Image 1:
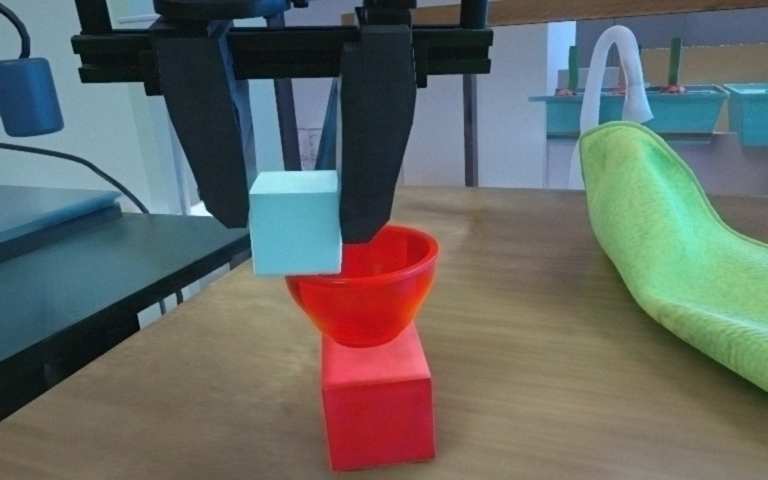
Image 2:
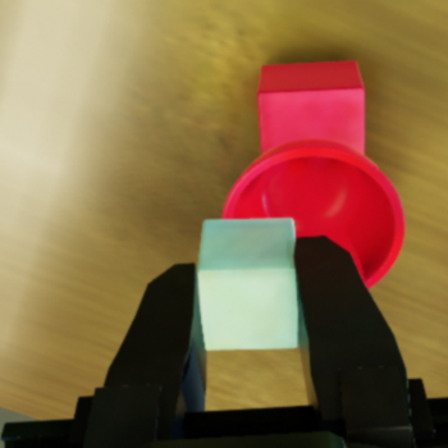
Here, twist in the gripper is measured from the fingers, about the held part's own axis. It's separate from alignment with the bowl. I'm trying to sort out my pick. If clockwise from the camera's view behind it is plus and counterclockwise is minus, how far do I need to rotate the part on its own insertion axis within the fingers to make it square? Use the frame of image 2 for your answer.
-3°
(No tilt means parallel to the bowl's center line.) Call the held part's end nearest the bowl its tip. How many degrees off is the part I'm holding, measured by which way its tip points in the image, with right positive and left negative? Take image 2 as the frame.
-3°
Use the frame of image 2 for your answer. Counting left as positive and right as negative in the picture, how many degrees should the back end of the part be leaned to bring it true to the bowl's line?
3°
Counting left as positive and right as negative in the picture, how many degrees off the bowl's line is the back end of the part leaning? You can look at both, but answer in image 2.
-3°
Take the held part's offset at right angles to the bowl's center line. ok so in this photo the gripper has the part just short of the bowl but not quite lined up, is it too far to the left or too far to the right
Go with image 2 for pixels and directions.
too far to the left
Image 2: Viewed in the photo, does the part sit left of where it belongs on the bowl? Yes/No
Yes
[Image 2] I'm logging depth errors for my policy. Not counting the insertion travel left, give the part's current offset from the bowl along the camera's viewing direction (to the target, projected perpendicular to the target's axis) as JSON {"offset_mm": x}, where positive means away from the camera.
{"offset_mm": 7.6}
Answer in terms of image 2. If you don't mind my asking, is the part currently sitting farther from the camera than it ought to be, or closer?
farther
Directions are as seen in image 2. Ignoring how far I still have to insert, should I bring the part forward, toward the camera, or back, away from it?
I should bring it forward.
